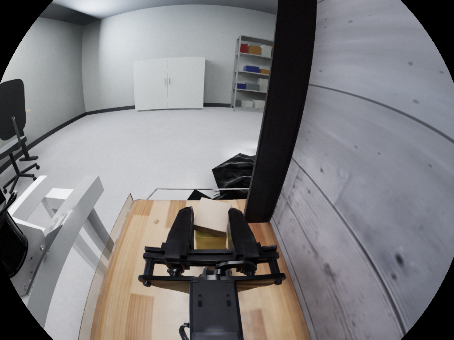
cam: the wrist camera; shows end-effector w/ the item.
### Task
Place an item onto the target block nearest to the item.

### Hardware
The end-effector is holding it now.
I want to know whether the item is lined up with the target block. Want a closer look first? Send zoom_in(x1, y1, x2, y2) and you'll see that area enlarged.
zoom_in(160, 170, 260, 270)
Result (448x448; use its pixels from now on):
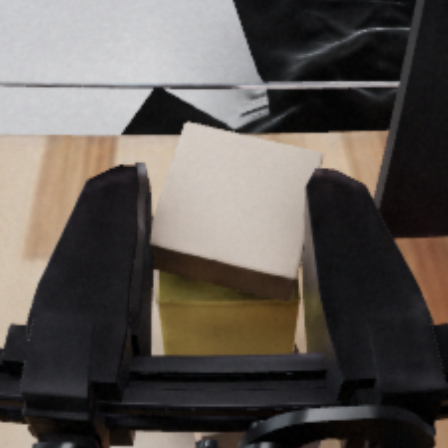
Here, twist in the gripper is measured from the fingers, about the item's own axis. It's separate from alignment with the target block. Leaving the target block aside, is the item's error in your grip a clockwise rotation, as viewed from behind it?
Yes
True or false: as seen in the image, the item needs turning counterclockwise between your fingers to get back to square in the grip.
True
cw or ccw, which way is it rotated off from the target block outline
cw
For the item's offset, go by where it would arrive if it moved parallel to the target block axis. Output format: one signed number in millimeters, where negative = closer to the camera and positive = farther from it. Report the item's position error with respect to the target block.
2.3
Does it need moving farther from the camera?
No.
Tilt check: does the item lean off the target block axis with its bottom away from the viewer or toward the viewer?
Away
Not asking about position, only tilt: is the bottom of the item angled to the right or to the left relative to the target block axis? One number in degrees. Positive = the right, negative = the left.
-1
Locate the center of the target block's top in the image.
(227, 249)
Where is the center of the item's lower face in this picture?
(235, 225)
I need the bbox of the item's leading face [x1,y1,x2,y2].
[149, 153, 316, 303]
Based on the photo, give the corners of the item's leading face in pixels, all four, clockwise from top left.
(186, 153), (316, 182), (290, 303), (149, 269)
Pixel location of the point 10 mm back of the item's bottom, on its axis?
(237, 205)
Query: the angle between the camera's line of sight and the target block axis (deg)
39
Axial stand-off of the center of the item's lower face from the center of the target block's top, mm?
5.5 mm
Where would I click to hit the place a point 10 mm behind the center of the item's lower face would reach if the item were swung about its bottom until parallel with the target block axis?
(236, 193)
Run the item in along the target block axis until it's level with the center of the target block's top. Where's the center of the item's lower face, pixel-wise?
(235, 241)
